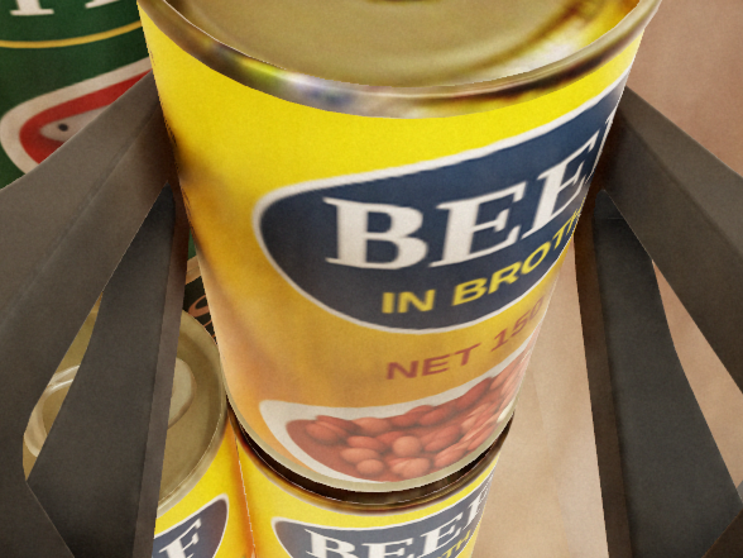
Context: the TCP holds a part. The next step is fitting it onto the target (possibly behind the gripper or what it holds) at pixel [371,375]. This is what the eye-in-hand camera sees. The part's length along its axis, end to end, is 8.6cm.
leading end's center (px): (373, 349)
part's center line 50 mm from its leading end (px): (383, 154)
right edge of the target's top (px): (518, 382)
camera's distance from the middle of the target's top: 16.6 cm
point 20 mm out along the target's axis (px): (375, 306)
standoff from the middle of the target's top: 8.3 mm
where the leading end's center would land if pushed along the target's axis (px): (372, 376)
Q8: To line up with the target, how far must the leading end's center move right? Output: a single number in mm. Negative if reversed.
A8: -0.1
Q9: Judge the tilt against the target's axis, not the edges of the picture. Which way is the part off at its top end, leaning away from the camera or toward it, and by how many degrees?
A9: Toward the camera, 6°
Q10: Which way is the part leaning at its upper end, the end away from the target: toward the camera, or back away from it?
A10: Toward the camera
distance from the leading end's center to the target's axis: 0.3 mm
